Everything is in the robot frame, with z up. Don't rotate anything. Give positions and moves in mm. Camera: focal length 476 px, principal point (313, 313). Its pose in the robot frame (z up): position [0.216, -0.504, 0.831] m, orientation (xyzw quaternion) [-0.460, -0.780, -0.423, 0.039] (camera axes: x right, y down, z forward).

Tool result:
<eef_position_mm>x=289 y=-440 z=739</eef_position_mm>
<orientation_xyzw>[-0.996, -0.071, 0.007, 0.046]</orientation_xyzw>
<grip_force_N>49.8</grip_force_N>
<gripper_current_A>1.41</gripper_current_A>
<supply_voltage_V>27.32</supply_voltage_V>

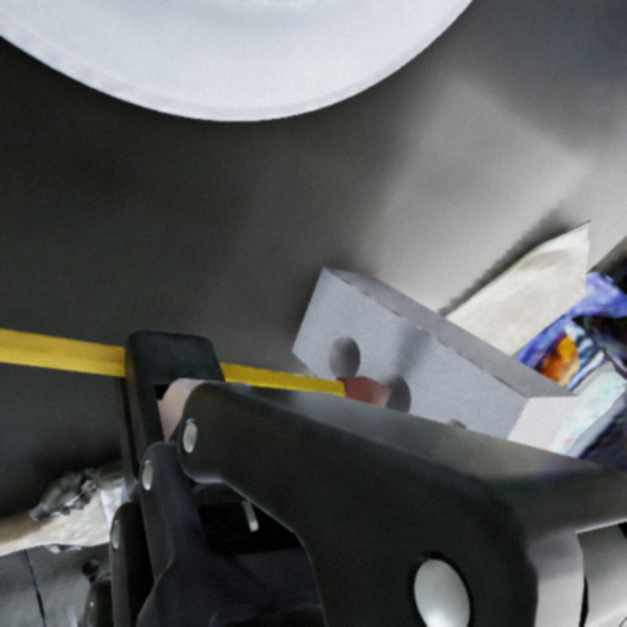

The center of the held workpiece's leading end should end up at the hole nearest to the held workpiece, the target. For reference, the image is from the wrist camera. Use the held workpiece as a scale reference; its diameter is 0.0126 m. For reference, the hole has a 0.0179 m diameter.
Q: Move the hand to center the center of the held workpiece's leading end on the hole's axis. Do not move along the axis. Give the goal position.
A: x=289 y=-440 z=739
